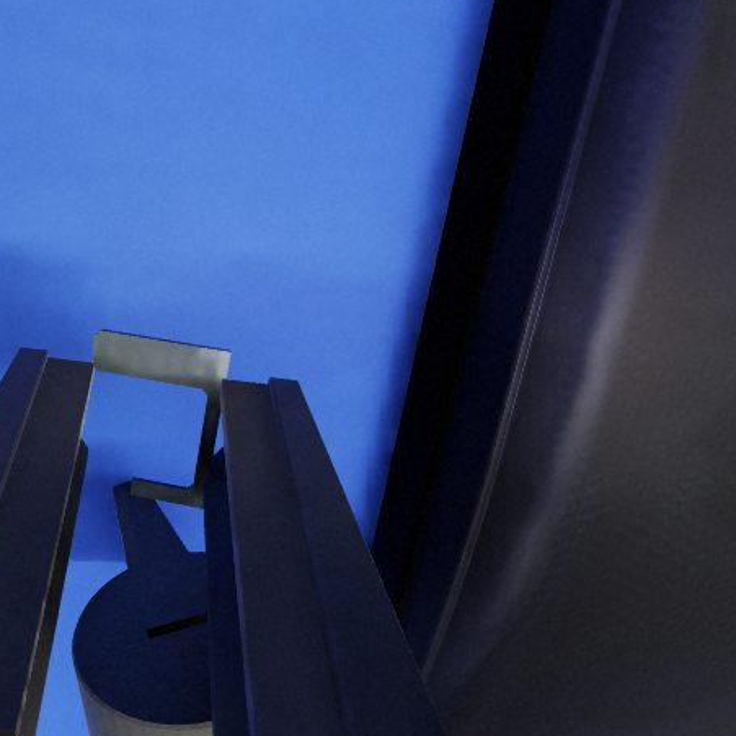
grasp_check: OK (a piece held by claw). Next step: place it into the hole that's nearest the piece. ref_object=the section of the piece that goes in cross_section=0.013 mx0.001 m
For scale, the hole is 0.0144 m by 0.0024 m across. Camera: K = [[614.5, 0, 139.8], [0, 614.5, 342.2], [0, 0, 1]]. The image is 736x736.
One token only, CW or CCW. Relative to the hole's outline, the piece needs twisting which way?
CCW

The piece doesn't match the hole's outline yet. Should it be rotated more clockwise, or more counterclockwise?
It should be rotated more counterclockwise.

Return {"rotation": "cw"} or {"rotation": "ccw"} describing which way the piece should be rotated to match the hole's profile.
{"rotation": "ccw"}

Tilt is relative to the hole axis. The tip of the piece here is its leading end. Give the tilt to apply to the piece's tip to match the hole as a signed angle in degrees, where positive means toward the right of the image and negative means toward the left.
+15°

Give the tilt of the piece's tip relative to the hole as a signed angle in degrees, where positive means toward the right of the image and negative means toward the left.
-15°

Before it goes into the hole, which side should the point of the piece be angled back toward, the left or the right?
It should be angled back toward the right.

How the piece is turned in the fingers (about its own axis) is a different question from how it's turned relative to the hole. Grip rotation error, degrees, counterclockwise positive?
-8°

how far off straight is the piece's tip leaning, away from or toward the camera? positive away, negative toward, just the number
+3°

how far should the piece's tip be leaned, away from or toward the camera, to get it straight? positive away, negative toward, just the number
-3°

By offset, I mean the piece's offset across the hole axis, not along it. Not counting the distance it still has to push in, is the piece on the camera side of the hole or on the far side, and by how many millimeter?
On the far side, 1.6 mm.

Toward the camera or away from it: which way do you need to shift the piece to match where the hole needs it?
Toward
